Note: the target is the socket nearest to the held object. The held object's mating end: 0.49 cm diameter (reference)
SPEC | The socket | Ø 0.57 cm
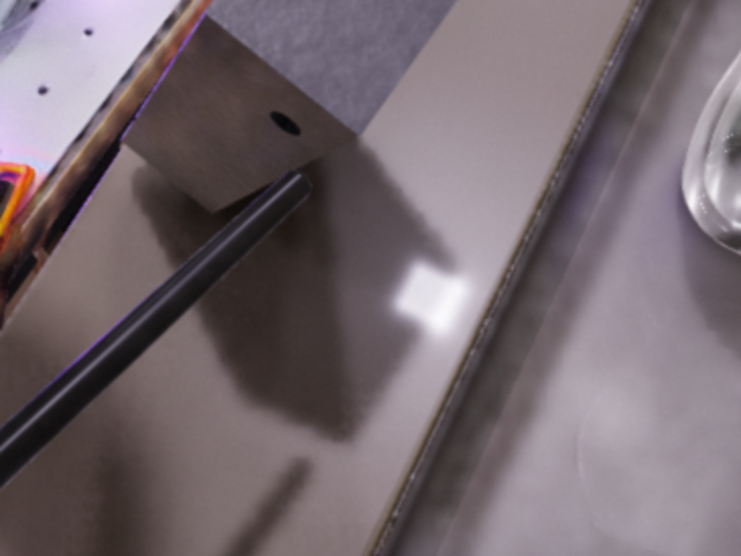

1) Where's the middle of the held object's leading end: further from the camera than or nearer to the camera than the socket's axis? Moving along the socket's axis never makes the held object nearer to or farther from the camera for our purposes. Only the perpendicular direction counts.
nearer
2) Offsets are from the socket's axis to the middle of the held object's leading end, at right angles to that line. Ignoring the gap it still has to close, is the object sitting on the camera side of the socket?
Yes
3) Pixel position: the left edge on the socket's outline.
(270, 112)
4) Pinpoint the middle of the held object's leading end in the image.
(302, 179)
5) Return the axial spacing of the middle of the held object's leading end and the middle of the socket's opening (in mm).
8.1 mm
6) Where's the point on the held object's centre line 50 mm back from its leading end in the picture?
(39, 422)
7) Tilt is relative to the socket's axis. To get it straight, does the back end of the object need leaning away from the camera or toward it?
Away from the camera
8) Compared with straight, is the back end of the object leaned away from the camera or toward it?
Toward the camera
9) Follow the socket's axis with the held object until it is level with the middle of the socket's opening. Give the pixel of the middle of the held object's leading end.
(332, 137)
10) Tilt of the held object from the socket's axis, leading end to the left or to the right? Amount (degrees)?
right, 10.1°
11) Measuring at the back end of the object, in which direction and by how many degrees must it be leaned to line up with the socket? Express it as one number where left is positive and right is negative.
-10.1°
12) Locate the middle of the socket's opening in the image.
(285, 123)
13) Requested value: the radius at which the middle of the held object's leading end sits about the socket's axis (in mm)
9.8 mm
